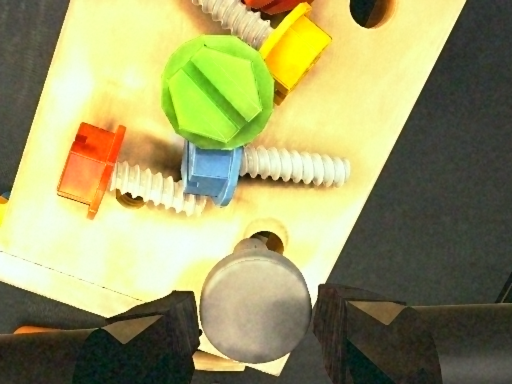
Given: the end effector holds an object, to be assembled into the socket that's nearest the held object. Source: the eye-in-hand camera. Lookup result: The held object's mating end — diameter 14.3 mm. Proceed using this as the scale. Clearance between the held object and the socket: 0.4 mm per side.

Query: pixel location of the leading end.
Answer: (250, 254)

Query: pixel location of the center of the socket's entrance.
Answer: (264, 249)

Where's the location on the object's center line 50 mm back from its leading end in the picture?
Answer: (255, 306)

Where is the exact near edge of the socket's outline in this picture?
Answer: (262, 230)

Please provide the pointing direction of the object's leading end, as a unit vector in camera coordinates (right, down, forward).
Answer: [-0.04, -0.19, 0.98]

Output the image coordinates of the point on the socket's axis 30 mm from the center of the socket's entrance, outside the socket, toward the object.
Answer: (268, 283)

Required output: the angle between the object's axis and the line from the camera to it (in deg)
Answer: 18 degrees

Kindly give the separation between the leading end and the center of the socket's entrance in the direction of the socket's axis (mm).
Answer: 3.3 mm

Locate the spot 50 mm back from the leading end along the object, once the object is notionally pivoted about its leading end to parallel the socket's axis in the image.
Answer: (254, 322)

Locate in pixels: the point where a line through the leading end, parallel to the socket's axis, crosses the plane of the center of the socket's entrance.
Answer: (250, 251)

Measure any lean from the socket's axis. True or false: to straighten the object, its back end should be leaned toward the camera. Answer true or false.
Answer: false

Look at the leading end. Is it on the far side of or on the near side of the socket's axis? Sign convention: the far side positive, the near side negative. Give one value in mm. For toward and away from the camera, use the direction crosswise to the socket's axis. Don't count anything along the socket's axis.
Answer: 0.4
